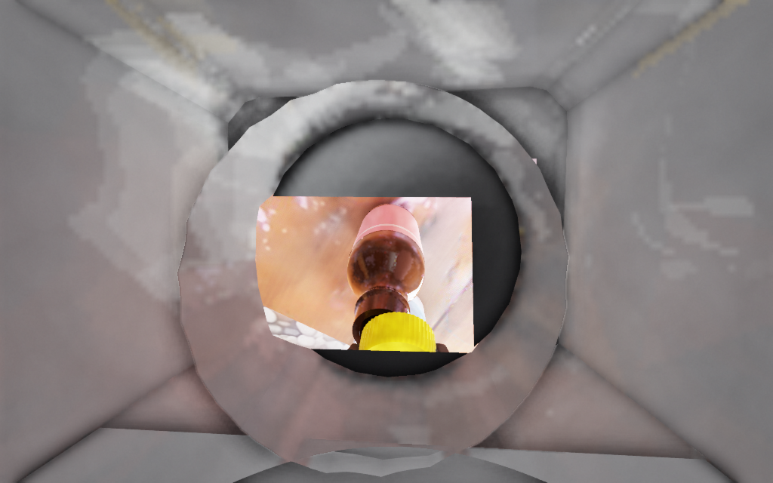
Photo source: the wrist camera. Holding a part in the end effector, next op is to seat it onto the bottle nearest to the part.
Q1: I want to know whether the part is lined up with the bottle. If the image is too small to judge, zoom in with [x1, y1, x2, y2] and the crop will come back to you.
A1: [320, 260, 470, 410]
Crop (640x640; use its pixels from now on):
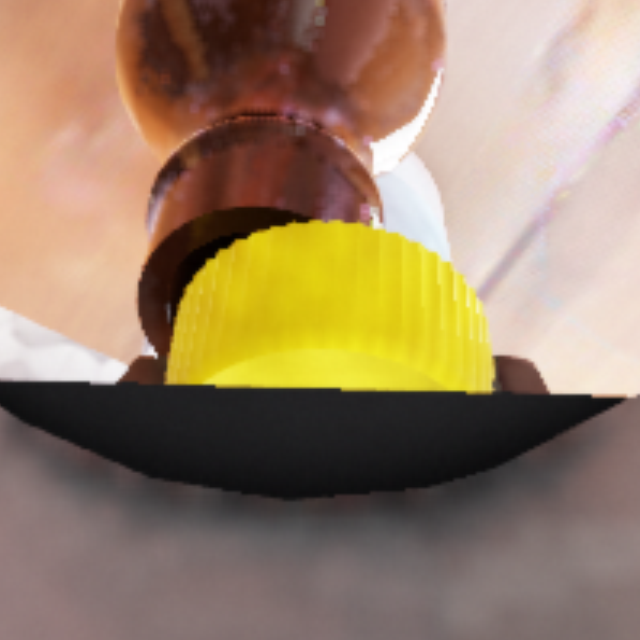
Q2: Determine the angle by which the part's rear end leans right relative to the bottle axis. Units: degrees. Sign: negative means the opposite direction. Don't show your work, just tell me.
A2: -1
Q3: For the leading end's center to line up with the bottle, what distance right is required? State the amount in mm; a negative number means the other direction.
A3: -7.6
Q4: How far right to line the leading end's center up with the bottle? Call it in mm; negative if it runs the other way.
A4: -7.6
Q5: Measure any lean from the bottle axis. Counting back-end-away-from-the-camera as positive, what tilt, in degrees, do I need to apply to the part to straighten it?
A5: -6 degrees
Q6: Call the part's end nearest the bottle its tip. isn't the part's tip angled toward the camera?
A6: yes
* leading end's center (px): (331,339)
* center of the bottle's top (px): (257,307)
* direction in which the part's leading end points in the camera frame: [0.06, -0.47, 0.88]
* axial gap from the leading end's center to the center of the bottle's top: 4.4 mm
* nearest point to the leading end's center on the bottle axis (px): (255,337)
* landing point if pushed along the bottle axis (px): (331,308)
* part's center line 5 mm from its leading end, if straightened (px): (331,376)
